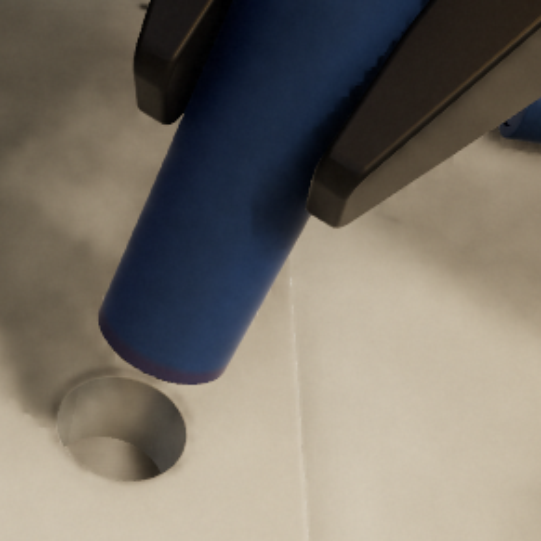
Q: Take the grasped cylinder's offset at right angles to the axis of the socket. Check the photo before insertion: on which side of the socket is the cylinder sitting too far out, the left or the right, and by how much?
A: The right, 1.9 mm

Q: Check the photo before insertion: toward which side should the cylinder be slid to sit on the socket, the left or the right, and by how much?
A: The left, 1.9 mm

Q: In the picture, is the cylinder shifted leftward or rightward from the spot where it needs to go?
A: It's shifted rightward.

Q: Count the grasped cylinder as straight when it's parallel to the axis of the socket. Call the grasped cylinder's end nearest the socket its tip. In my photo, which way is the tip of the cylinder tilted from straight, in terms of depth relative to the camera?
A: Toward the camera

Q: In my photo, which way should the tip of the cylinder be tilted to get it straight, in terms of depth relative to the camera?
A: Away from the camera

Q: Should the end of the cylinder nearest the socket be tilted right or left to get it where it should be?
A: right

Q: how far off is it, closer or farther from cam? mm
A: closer, 1.5 mm

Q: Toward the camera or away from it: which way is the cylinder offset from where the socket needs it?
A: Toward

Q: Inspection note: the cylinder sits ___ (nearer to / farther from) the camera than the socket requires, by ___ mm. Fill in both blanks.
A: Nearer to, 1.5 mm
